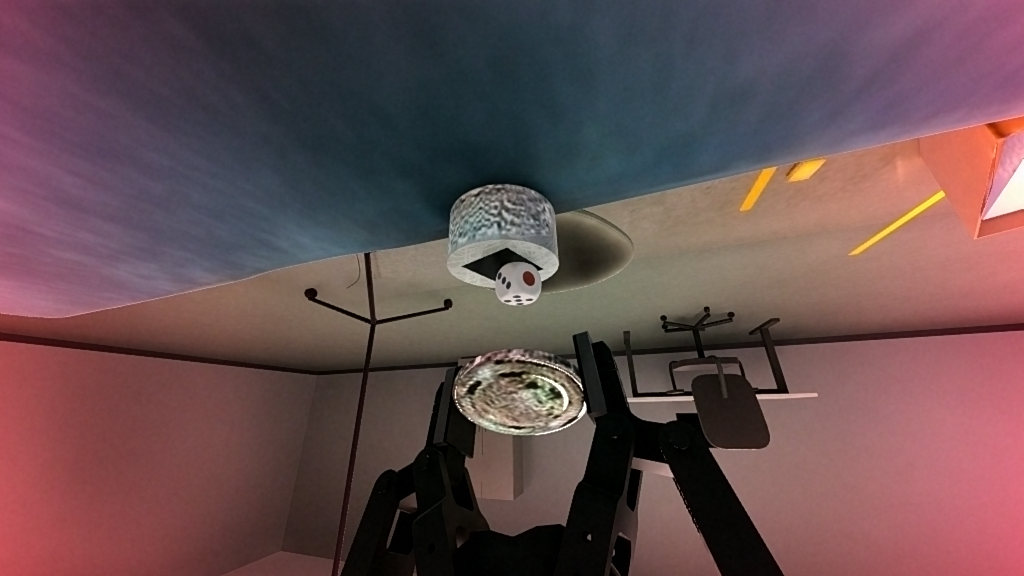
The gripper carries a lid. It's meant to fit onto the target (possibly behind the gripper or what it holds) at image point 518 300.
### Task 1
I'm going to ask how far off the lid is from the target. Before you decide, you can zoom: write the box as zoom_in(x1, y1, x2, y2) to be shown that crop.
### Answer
zoom_in(410, 280, 660, 530)
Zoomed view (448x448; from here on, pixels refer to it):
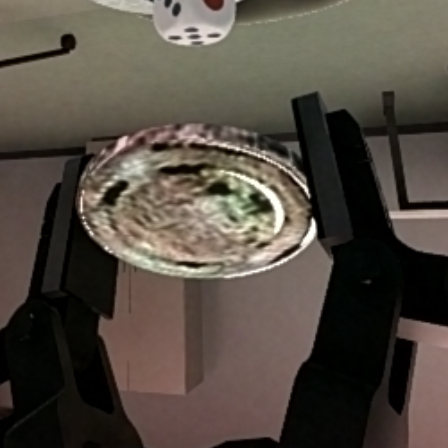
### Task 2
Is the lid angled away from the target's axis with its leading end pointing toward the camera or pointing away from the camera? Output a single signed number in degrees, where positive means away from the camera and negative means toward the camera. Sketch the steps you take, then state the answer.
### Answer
If it were straight, the lid would be seen about 87° from end-on
It's seen about 57° from end-on
Its tail end leans 87 - 57 = 30° toward the camera, so its leading end points away from the camera
So: +30
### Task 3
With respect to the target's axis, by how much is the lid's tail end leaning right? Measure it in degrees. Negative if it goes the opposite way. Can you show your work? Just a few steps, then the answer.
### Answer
Leading end at (198, 204)
10 mm back along its center line: (197, 242)
If it were straight, that would be at (199, 247)
The difference has a component of 1.7 px left
At about 4.22 px/mm, that's 1.7 / 4.22 = 0.4 mm
Its tail end leans asin(0.4 / 10) = 2° that way, so its leading end points right
So: -2
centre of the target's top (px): (194, 36)
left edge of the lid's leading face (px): (79, 201)
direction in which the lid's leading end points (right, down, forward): [0.04, -0.61, 0.79]
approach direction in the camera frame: [-0.01, -0.93, 0.37]
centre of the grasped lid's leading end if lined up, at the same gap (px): (198, 204)
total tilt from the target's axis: 31°
